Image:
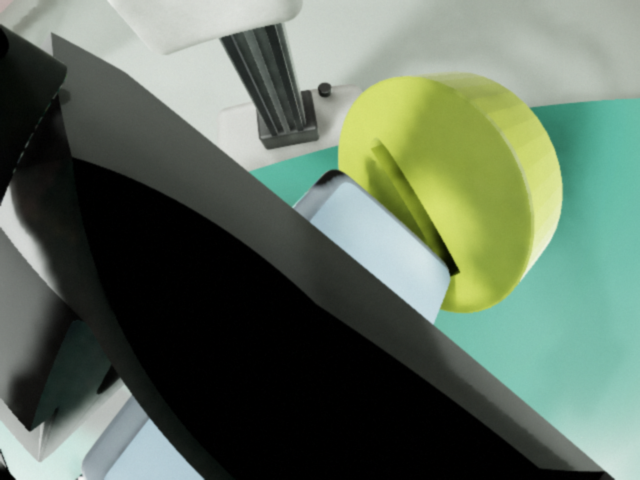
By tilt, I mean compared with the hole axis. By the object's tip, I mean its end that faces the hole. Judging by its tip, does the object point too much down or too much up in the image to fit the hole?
up
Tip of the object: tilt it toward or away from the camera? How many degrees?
Toward, 10°
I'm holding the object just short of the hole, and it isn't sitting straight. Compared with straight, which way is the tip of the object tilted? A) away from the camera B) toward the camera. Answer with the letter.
A
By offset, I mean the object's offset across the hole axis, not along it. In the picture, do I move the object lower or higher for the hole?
Move it higher in the picture.
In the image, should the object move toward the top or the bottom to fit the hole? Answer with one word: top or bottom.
top
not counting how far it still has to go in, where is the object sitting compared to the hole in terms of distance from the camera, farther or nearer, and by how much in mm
farther, 1 mm
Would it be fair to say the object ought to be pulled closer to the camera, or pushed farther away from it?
pulled
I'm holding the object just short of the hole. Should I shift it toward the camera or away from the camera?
I should shift it toward the camera.
